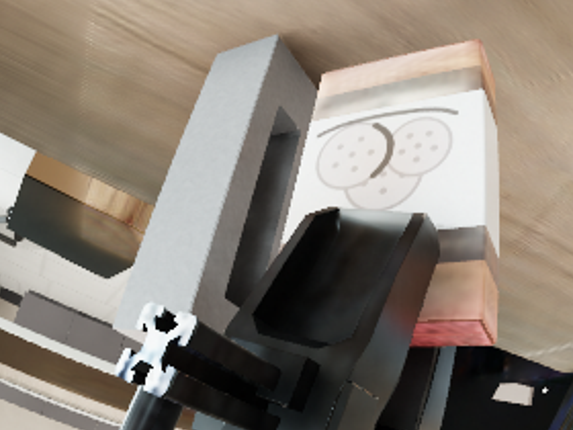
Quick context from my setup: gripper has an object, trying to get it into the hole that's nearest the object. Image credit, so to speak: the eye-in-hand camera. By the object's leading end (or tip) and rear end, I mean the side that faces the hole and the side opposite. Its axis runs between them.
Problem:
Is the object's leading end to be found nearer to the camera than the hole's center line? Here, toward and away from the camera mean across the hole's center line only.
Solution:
yes
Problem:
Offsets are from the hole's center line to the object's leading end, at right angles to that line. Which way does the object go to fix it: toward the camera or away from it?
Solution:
Away from the camera, 30 mm.
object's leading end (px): [310, 194]
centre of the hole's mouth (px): [267, 203]
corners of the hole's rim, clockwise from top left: [279, 103], [301, 131], [254, 318], [223, 297]
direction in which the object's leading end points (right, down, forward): [-0.86, 0.12, 0.49]
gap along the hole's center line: 34 mm
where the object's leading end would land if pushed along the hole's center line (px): [209, 207]
